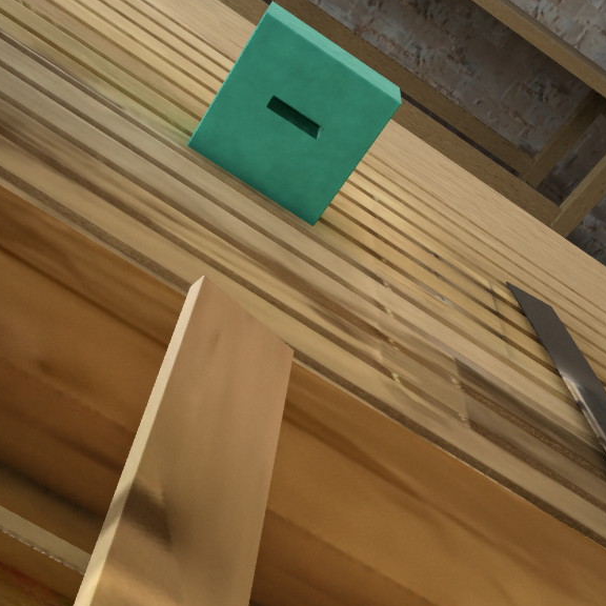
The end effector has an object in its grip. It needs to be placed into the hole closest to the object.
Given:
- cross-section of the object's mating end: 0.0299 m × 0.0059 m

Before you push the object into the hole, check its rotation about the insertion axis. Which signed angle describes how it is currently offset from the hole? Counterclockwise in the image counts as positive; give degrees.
-11°
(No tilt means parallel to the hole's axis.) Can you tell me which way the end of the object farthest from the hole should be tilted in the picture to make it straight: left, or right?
Right
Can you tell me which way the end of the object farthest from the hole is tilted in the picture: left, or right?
Left
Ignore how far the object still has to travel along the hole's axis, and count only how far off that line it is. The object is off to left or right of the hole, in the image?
Right
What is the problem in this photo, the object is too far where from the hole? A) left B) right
B
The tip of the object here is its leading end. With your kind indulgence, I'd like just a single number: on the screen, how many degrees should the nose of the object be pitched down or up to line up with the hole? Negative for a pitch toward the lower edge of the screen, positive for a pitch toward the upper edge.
-9°
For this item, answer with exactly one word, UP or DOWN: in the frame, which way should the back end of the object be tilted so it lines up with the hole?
UP
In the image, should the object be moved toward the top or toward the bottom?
Bottom
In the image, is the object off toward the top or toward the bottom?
Top
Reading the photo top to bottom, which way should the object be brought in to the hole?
Toward the bottom
